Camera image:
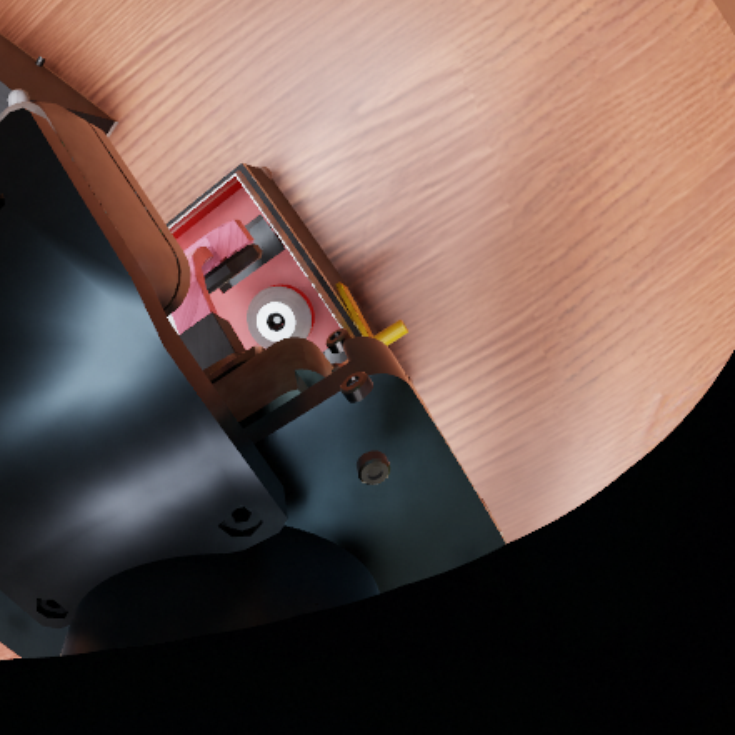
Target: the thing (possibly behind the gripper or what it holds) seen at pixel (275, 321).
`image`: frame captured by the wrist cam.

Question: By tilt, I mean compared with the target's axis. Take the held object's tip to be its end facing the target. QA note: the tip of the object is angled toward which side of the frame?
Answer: Left
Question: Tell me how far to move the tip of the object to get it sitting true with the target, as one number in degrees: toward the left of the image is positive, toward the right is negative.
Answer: -8.9°
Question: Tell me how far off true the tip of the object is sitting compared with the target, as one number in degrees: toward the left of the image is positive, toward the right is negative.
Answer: 8.9°
